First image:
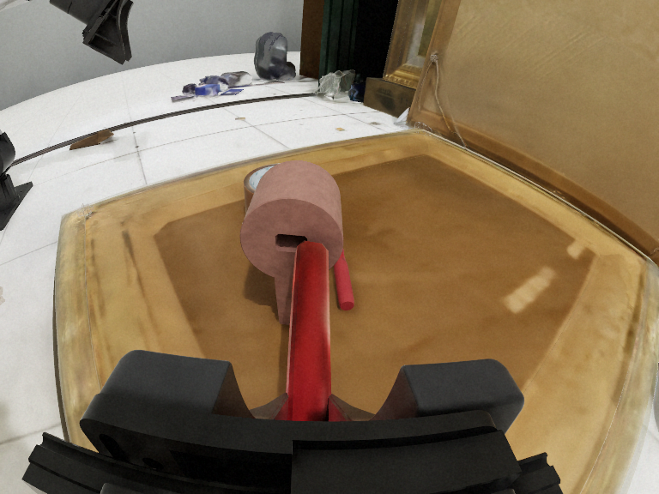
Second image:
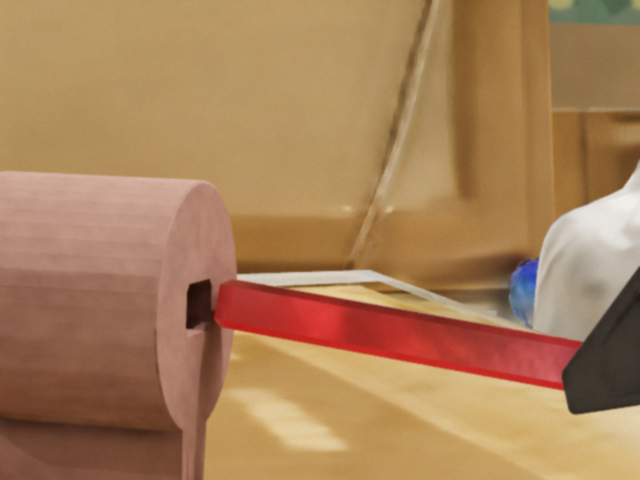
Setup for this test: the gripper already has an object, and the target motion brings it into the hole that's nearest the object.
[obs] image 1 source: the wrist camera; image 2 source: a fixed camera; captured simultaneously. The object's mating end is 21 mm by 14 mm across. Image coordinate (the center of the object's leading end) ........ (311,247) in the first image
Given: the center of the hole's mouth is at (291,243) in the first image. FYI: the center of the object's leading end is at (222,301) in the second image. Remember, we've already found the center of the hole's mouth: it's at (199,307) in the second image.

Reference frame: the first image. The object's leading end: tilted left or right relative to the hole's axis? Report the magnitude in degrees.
left, 1 degree

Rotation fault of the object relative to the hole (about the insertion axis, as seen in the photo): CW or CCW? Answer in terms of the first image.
CW

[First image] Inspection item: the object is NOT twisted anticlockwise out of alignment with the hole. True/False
True

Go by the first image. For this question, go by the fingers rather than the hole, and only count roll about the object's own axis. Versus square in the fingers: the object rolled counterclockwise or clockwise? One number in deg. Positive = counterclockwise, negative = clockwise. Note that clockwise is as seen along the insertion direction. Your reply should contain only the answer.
-10

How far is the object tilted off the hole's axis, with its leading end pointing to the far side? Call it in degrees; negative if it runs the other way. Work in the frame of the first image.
-7

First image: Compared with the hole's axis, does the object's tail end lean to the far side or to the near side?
far side

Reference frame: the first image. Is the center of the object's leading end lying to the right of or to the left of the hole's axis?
right

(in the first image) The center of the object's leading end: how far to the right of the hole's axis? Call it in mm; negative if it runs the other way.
14.2

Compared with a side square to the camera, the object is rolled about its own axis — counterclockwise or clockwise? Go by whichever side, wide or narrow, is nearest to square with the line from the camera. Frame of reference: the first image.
clockwise

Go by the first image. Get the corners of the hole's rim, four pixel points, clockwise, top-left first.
(275,233), (307,236), (306,253), (275,250)

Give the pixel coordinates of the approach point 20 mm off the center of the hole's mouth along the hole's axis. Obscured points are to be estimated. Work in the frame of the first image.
(288,262)

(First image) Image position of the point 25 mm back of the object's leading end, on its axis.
(310,275)

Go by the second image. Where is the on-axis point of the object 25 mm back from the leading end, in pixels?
(305,317)

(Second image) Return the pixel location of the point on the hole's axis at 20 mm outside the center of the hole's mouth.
(267,311)

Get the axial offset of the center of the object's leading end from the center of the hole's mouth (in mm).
2.3 mm

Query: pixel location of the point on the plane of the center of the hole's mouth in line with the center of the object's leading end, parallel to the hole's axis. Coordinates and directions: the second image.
(214,301)

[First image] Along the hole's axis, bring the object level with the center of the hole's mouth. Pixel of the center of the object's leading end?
(311,245)
